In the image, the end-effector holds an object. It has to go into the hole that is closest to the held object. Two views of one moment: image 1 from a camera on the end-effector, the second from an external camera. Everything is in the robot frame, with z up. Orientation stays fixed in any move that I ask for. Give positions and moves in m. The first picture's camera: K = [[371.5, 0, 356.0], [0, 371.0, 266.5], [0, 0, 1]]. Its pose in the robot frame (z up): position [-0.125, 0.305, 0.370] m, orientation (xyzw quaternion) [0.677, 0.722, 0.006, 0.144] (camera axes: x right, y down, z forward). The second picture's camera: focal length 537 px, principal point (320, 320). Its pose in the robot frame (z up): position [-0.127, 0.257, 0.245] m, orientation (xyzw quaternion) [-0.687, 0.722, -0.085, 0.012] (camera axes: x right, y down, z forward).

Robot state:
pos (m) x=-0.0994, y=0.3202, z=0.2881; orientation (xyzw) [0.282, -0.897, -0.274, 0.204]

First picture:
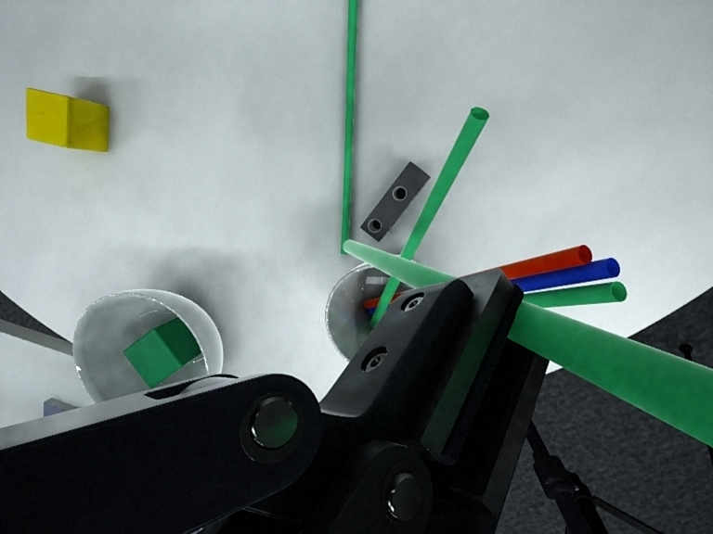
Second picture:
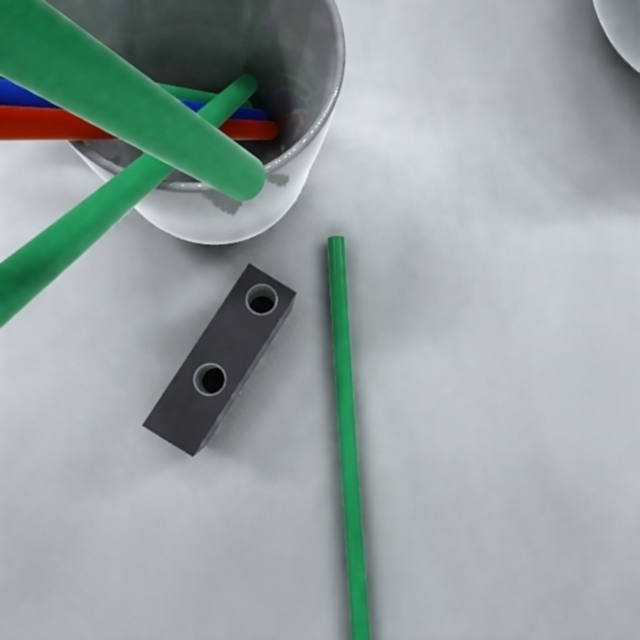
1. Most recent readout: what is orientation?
[0.282, -0.897, -0.274, 0.204]

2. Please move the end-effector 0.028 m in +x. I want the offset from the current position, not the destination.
x=0.0280, y=0.0000, z=0.0000
